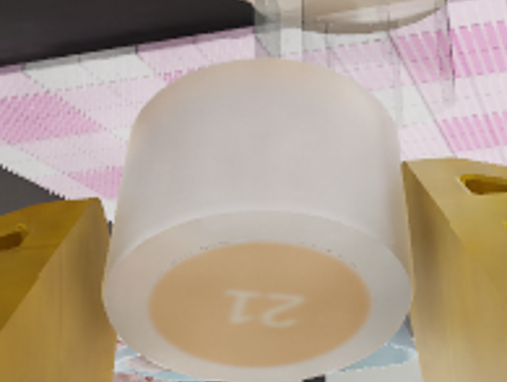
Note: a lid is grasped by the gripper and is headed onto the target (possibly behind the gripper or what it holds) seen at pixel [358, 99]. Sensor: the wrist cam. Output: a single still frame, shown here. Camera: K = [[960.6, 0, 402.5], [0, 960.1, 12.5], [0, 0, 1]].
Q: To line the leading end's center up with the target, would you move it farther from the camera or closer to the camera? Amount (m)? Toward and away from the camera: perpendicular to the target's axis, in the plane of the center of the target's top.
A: 0.0009 m farther
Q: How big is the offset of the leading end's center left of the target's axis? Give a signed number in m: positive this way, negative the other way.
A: 0.0101
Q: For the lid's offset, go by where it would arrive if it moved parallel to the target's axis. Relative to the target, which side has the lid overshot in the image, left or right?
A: Left
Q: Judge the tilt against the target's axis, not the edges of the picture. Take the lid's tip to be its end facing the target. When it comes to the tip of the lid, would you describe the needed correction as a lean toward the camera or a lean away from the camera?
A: Toward
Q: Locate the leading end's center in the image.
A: (266, 153)
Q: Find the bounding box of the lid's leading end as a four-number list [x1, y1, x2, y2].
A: [128, 55, 399, 235]
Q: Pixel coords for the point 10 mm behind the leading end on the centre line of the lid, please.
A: (263, 230)
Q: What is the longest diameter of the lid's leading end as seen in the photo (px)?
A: 271
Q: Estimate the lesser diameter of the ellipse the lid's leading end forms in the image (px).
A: 180
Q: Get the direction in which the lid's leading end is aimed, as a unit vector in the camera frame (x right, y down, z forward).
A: [-0.08, -0.64, 0.76]
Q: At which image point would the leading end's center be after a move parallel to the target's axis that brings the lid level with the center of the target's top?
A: (266, 99)
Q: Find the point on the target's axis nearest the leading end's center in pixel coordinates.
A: (361, 152)
